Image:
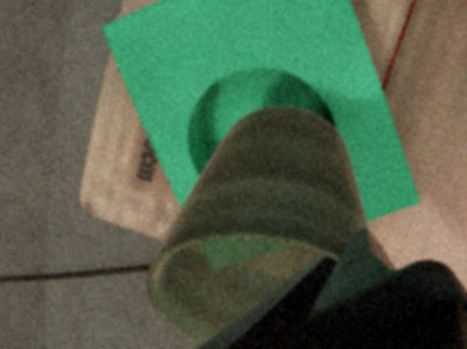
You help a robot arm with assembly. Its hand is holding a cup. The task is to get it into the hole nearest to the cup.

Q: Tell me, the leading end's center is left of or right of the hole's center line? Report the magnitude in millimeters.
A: Right, 12 mm

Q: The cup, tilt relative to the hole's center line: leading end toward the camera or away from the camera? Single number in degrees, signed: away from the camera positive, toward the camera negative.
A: -22

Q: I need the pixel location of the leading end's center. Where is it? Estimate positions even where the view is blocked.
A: x=286, y=152

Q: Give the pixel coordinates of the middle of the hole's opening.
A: x=261, y=142

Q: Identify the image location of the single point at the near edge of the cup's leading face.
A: x=298, y=105

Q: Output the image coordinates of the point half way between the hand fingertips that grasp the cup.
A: x=358, y=242

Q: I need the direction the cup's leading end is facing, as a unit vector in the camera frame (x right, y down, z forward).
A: [0.07, -0.57, 0.82]

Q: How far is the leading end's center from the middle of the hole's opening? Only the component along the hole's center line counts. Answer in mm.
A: Can't tell exactly from this far: about 0 to 19 mm. A closer look would help.

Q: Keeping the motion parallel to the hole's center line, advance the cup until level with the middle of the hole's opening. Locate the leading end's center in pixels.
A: x=287, y=143
